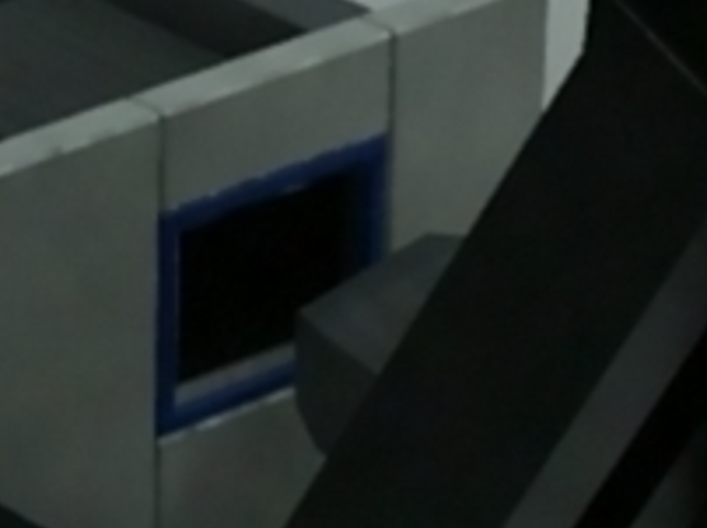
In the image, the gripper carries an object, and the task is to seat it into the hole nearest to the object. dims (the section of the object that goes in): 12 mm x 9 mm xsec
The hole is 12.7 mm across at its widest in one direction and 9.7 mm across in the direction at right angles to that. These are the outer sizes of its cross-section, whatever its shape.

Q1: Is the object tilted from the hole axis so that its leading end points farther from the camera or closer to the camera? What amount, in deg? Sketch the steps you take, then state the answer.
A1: If it were straight, the object would be seen about 50° from end-on
It's seen about 57° from end-on
Its tail end leans 57 - 50 = 7° farther from the camera, so its leading end points closer to the camera
Answer: 7° closer
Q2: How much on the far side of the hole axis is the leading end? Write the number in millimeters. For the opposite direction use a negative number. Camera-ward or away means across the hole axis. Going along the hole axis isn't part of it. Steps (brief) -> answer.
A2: Leading end at [360, 316], hole at [274, 285]
Gap along the axis ≈ 4.0 mm
Pushed straight in, it lands at [310, 292]
Its miss has a component of 35.6 px farther from the camera
Scale that way ≈ 11.82 px/mm
Offset = 35.6 / 11.82 = 3.0 mm
Answer: +3.0
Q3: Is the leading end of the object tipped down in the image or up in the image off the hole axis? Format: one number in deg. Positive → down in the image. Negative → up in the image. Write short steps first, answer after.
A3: Leading end at [360, 316]
10 mm back along its center line: [484, 408]
If it were straight, that would be at [485, 379]
The difference has a component of 26.1 px down in the image
At about 18.4 px/mm, that's 26.1 / 18.4 = 1.4 mm
Its tail end leans asin(1.4 / 10) = 8° that way, so its leading end points up in the image
Answer: -8
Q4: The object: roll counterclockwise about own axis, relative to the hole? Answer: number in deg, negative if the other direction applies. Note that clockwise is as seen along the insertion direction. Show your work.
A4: Across its leading end, its midline runs from [286, 362] to [432, 272]
Matched to the hole, that would run from [287, 346] to [431, 288]
So it's rolled about 12° counterclockwise
Answer: +12
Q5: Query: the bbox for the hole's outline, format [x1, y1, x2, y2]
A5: [181, 167, 366, 405]
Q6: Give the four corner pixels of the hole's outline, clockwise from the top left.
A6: [184, 234], [366, 167], [360, 335], [181, 405]
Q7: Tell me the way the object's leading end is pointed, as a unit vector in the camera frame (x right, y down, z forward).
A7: [-0.65, -0.51, 0.57]
